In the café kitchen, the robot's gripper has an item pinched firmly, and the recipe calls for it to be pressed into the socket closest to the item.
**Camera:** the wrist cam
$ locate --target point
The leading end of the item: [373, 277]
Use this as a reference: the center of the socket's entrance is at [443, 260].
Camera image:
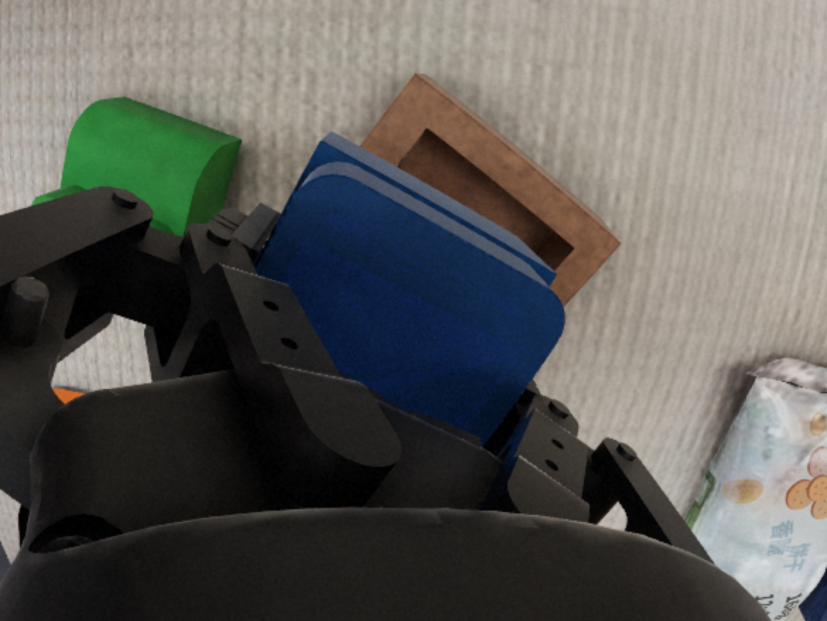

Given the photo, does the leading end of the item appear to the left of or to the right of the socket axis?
left
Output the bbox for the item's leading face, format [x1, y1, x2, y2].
[233, 130, 518, 403]
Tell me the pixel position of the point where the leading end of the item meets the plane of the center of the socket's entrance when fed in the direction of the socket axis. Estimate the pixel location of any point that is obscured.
[389, 246]
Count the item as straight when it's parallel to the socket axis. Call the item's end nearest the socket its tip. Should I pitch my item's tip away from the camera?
No.
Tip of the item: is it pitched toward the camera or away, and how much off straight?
Away, 5°
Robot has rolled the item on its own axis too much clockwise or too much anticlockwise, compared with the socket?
anticlockwise
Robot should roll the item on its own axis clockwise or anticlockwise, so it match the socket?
clockwise
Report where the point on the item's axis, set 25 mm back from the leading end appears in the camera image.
[375, 307]
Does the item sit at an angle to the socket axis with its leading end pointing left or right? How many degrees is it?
10 degrees left
